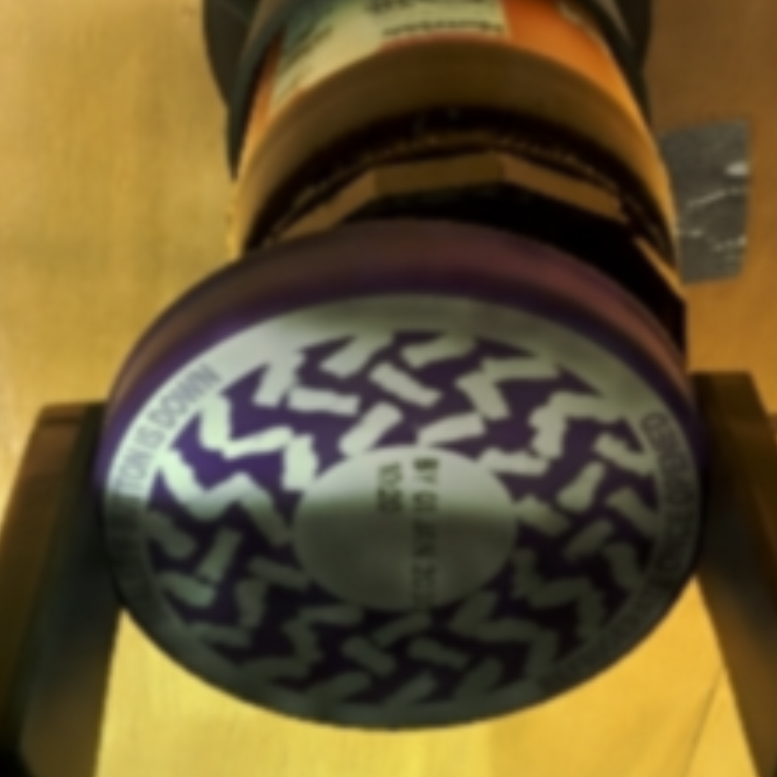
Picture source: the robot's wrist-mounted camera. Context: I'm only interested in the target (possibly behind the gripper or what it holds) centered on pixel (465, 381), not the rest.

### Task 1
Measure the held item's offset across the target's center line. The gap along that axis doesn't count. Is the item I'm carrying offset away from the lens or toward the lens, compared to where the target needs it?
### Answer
It's offset toward the lens.
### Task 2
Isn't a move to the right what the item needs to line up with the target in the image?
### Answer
Yes
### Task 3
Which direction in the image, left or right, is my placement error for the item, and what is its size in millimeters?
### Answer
Left, 8.1 mm
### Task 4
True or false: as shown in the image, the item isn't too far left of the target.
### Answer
False
